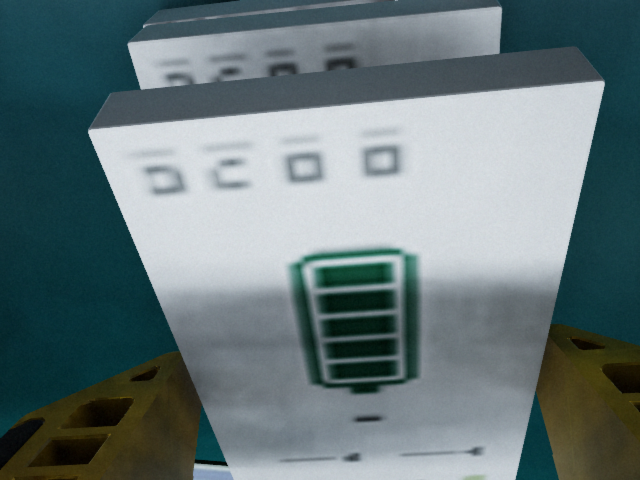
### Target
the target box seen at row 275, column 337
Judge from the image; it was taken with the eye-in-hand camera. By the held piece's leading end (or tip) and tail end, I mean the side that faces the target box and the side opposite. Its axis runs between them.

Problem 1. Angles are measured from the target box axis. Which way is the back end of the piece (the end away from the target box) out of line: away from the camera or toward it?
Away from the camera
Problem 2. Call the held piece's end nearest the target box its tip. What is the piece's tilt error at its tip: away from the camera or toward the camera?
The tip is off by 5° toward the camera.
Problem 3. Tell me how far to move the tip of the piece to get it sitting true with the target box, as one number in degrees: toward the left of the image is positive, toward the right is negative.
-4°
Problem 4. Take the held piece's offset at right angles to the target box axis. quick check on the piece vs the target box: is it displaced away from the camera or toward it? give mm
toward the camera, 0.7 mm
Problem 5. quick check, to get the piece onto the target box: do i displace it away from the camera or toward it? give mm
away from the camera, 0.7 mm
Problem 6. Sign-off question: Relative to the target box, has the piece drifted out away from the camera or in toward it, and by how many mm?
In toward the camera, 0.7 mm
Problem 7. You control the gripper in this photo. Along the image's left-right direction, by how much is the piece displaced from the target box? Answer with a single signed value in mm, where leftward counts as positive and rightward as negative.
-6.6 mm
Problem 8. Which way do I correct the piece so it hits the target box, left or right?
left
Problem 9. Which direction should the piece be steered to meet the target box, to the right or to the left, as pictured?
It should be steered to the left.
